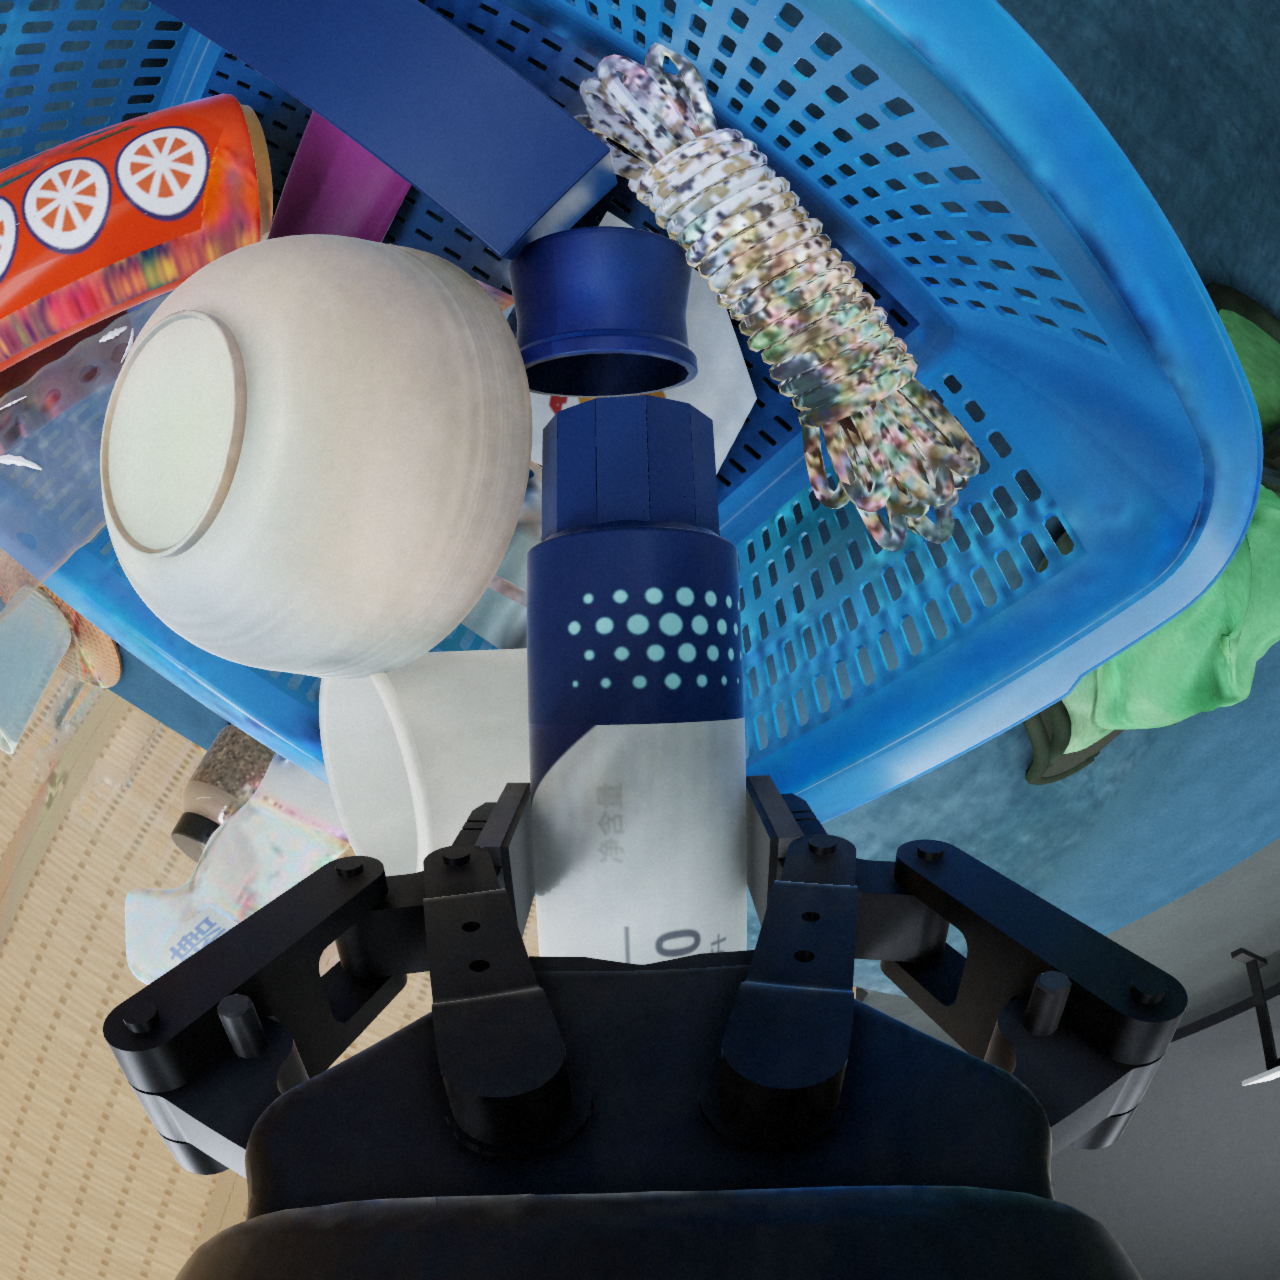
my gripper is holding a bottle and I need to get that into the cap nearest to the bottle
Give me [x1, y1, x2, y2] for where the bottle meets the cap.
[150, 330, 940, 1120]
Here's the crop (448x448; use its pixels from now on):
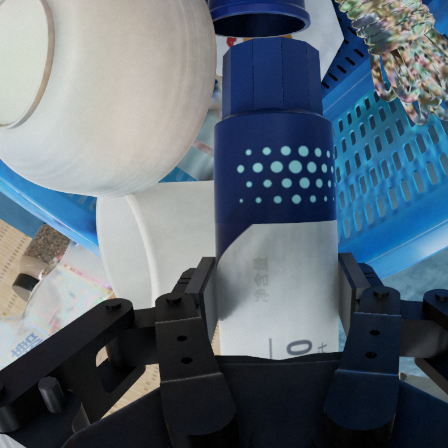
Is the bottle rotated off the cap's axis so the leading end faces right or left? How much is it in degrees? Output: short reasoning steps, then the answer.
Leading end at x=271, y=57
50 mm back along its center line: x=274, y=173
If it were straight, that would be at x=275, y=173
The difference has a component of 1.3 px left
At about 2.39 px/mm, that's 1.3 / 2.39 = 0.5 mm
Its rear end leans asin(0.5 / 50) = 1° that way, so its leading end points right
Answer: right, 1°
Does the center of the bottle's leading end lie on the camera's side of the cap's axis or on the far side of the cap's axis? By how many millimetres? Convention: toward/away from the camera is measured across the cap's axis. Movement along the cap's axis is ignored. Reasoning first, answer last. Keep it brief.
Leading end at x=271, y=57, cap at x=256, y=26
Gap along the axis ≈ 15.4 mm
Pushed straight in, it lands at x=270, y=23
Its miss has a component of 2.4 px towards the camera
Scale that way ≈ 0.56 px/mm
Offset = 2.4 / 0.56 = 4.3 mm
Answer: camera's side, 4.3 mm
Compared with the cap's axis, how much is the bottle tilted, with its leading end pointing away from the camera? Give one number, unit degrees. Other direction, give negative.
14
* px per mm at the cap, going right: 2.2
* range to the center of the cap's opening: 16.9 cm
